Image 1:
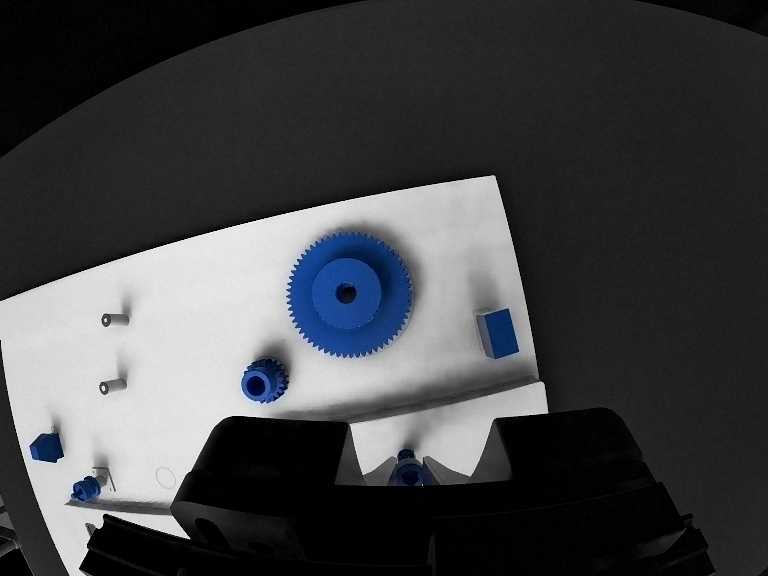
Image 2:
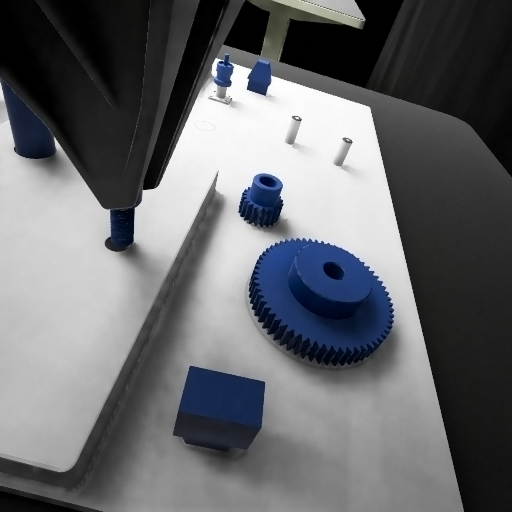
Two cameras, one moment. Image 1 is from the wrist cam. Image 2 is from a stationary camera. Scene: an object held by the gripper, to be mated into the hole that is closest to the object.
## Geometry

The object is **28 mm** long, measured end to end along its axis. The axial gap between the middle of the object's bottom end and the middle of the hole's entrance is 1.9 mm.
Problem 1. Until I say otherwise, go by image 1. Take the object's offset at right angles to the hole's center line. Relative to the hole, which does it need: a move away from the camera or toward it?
away
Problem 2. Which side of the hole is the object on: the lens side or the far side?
the lens side
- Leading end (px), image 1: (405, 456)
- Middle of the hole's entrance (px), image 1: (406, 457)
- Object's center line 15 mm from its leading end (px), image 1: (407, 466)
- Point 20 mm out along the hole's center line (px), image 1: (409, 473)
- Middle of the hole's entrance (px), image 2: (117, 243)
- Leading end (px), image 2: (122, 239)
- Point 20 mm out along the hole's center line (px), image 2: (116, 200)
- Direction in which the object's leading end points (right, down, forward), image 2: [-0.26, 0.68, 0.69]
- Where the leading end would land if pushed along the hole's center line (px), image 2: (122, 243)
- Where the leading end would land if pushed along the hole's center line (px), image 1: (405, 454)
